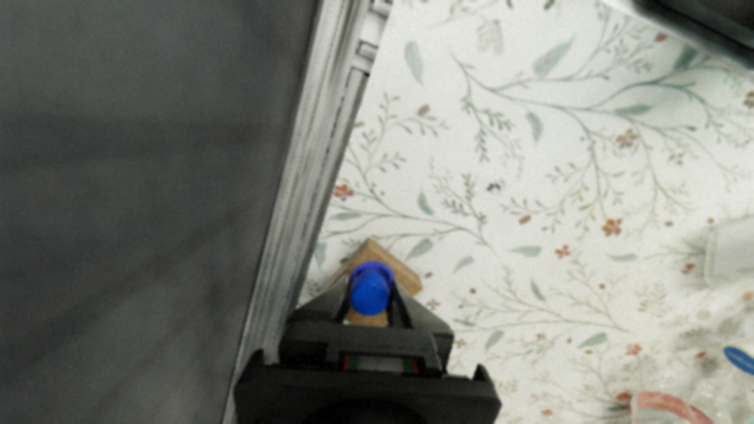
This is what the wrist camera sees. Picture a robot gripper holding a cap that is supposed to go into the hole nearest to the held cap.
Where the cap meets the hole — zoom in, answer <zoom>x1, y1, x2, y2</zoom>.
<zoom>300, 220, 450, 370</zoom>
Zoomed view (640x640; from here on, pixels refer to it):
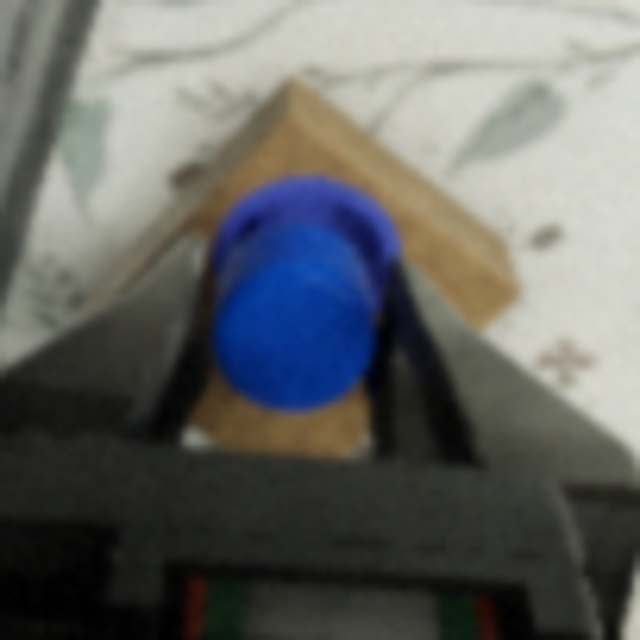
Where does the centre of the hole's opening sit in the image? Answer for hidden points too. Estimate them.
(307, 261)
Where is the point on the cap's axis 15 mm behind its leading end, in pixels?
(293, 337)
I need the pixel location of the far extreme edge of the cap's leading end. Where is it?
(292, 362)
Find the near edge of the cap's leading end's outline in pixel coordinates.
(296, 222)
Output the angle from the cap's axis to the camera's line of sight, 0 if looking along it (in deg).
30 degrees
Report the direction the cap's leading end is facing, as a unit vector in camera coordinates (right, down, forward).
[-0.02, -0.20, 0.98]
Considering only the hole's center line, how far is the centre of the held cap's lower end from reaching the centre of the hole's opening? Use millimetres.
11.5 mm
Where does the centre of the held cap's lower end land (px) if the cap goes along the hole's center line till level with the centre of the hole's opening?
(295, 258)
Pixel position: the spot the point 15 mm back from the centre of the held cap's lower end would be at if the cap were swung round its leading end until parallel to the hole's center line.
(291, 345)
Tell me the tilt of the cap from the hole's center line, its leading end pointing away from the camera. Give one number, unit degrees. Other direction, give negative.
+6
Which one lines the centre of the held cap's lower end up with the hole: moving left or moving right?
Right
